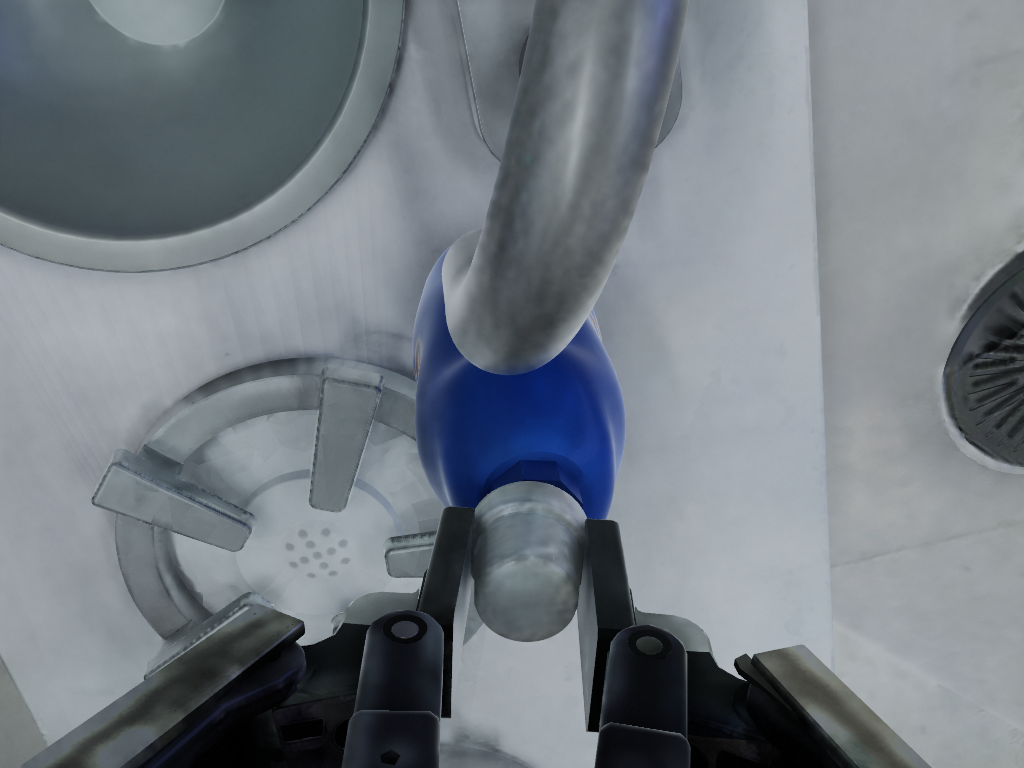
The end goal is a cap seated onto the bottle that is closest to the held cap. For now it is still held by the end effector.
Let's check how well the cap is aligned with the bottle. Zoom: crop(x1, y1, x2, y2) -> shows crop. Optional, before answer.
crop(430, 420, 630, 620)
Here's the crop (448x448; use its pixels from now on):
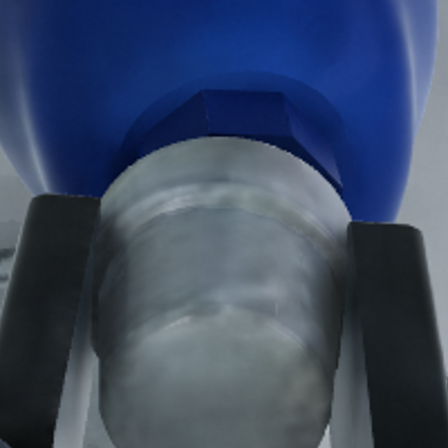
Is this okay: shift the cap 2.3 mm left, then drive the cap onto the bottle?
No. That move goes the wrong way. Tilt the cap's back end 6° right, pivoting on its leading end. Shift the cap 2.3 mm right. Then push it straight on.
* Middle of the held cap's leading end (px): (221, 252)
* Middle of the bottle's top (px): (240, 219)
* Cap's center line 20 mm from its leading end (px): (217, 383)
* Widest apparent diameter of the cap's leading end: 271 px
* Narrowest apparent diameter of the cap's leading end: 229 px
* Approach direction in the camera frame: [-0.08, -0.42, 0.90]
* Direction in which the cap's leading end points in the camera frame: [0.03, -0.41, 0.91]
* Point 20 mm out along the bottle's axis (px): (264, 346)
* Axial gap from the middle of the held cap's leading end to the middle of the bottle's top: 5.3 mm
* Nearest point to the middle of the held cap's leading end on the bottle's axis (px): (246, 250)
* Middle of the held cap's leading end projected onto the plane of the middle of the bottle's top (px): (216, 220)
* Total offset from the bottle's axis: 2.3 mm
